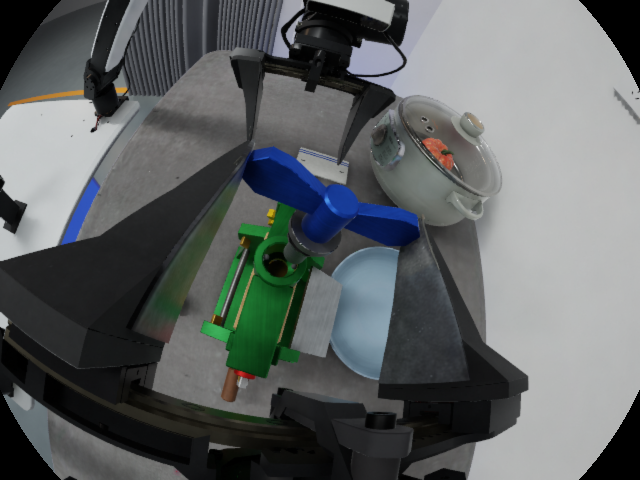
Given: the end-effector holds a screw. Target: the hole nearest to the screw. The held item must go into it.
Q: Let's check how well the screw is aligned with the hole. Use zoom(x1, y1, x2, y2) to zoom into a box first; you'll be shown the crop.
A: zoom(250, 200, 350, 300)
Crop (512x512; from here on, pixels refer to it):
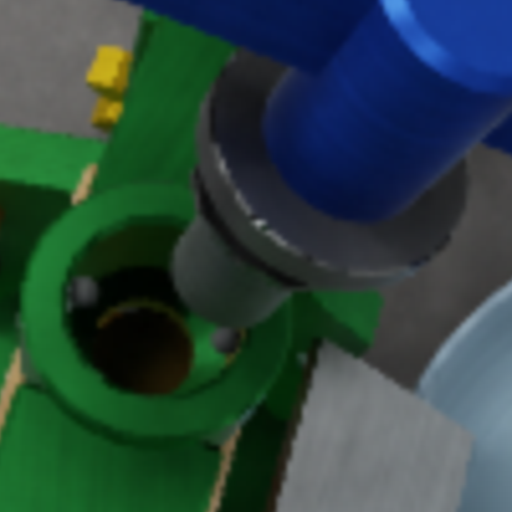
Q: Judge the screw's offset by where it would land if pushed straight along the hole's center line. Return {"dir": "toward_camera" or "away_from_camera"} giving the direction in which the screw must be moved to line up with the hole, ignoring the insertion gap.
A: {"dir": "toward_camera"}
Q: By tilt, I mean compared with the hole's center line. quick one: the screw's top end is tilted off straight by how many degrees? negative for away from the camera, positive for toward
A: -8°
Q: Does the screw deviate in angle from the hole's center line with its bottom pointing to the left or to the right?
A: left
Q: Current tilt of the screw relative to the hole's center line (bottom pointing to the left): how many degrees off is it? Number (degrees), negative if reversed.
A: +8
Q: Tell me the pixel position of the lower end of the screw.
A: (222, 279)
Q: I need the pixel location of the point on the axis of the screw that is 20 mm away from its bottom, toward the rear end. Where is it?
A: (297, 195)
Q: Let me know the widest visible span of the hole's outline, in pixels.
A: 185
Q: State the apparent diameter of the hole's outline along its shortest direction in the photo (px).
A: 173
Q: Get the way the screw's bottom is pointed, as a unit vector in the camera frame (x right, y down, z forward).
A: [-0.43, 0.43, 0.79]
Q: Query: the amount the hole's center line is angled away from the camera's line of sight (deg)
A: 19
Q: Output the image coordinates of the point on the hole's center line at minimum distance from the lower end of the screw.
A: (166, 282)
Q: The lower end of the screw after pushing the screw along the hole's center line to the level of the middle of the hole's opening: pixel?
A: (210, 302)
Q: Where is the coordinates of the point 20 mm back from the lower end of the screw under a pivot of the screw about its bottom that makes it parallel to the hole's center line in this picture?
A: (258, 206)
